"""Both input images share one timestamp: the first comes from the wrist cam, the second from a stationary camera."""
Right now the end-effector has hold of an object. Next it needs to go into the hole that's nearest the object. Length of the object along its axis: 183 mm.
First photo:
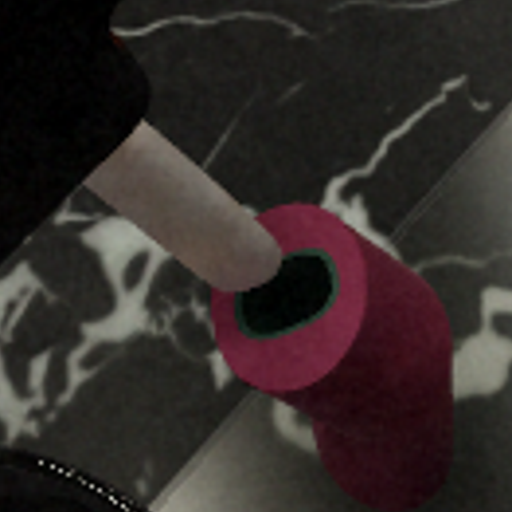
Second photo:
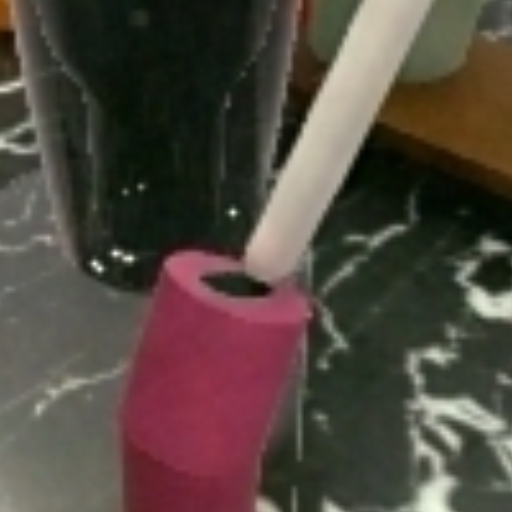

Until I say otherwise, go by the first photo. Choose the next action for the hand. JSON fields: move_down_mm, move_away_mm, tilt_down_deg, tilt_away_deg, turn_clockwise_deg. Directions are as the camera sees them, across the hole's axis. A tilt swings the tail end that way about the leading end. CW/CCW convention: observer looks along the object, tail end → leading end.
{"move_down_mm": 0.1, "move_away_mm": -3.9, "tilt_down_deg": 6, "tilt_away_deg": -6, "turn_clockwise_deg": 0}
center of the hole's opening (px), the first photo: (285, 293)
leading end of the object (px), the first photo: (260, 277)
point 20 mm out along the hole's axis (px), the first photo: (218, 253)
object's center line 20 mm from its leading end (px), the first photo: (191, 218)
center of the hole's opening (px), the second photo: (237, 284)
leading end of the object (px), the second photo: (261, 279)
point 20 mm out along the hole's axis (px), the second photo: (270, 185)
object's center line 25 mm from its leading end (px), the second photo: (318, 162)
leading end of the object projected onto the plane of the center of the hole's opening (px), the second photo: (257, 290)
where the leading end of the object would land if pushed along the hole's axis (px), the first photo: (267, 282)
